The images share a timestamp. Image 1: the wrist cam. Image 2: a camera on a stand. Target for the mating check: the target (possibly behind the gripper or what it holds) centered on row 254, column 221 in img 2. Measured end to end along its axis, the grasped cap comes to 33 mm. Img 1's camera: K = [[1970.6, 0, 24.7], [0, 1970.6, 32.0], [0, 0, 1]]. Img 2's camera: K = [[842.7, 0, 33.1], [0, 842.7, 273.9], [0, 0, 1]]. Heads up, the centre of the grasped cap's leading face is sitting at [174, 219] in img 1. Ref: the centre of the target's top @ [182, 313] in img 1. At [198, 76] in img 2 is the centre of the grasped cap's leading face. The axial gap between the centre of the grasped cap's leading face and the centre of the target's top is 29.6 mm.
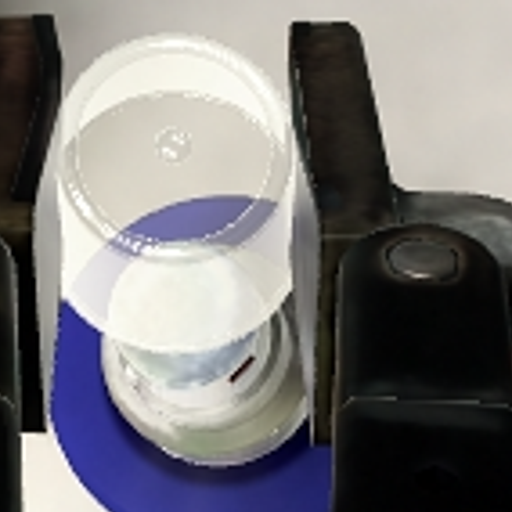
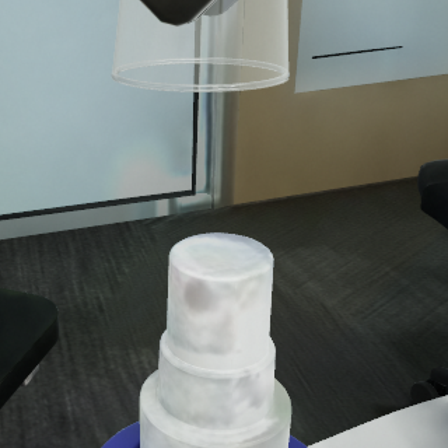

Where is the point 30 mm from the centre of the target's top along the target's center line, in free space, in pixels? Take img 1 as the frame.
[152, 268]
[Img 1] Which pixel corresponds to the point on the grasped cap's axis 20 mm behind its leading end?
[173, 177]
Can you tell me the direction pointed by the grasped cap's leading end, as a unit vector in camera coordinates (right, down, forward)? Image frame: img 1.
[0.08, 0.29, 0.96]
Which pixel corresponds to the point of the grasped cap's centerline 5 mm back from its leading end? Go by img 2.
[200, 43]
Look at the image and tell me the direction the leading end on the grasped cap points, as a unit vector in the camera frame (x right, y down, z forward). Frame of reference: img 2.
[0.03, 0.92, 0.38]
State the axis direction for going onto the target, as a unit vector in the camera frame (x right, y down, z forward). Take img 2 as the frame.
[0.06, 0.88, 0.47]
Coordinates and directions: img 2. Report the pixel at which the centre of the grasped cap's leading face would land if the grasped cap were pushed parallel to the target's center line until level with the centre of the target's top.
[193, 245]
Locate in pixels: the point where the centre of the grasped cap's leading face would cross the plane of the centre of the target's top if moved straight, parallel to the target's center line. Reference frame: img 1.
[201, 269]
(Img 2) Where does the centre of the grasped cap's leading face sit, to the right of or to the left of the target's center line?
Left
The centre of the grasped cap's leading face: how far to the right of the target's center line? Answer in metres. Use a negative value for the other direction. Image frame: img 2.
-0.0047
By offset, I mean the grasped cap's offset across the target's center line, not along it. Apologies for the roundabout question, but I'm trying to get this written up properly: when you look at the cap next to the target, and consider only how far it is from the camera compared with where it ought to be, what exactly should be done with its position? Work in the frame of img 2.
Move it closer to the camera
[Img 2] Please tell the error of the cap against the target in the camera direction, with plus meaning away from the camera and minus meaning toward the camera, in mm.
+3.0 mm
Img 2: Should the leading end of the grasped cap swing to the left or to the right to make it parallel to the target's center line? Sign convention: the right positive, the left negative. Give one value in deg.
1.0
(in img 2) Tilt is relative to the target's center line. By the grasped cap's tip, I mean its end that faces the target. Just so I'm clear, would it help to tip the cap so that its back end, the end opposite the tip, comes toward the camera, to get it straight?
Yes
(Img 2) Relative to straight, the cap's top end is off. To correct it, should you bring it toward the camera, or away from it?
toward
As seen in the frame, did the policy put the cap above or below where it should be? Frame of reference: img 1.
Above
